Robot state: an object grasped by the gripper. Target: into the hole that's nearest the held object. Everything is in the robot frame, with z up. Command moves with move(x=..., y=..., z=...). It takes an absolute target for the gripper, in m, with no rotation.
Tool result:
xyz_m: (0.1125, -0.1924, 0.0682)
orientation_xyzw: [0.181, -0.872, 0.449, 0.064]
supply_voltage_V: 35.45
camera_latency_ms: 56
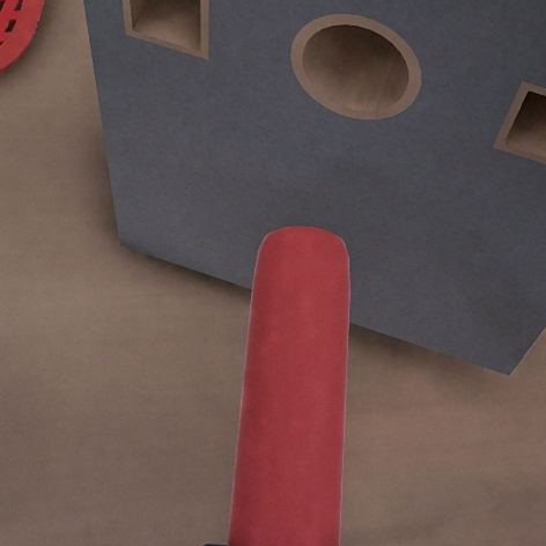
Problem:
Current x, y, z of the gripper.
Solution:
(0.1125, -0.1924, 0.0682)
